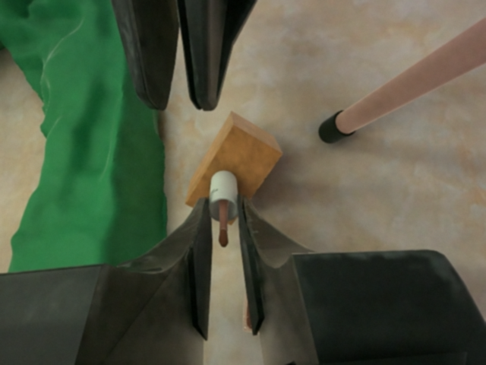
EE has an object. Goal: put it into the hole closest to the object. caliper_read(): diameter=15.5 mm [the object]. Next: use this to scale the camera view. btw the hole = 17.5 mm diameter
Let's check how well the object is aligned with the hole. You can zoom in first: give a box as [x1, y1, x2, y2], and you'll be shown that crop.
[160, 150, 260, 250]
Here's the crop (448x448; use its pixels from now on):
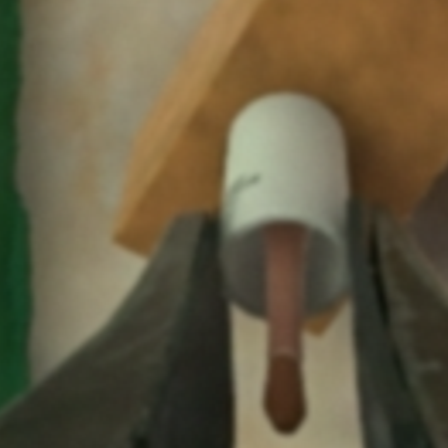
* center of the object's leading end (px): [286, 142]
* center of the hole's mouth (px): [283, 163]
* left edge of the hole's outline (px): [220, 164]
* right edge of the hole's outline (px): [346, 162]
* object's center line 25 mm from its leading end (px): [285, 240]
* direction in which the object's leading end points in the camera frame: [-0.06, -0.47, 0.88]
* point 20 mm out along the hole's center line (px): [284, 239]
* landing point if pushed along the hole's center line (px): [286, 134]
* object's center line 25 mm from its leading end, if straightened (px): [288, 238]

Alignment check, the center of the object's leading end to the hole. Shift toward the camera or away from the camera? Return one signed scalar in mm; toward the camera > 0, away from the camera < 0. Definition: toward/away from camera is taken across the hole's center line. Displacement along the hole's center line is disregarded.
-5

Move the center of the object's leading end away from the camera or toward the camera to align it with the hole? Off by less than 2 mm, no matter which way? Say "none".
away

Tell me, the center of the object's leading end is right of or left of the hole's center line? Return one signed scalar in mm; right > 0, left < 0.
0

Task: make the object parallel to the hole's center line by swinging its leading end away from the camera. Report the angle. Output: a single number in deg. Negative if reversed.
1
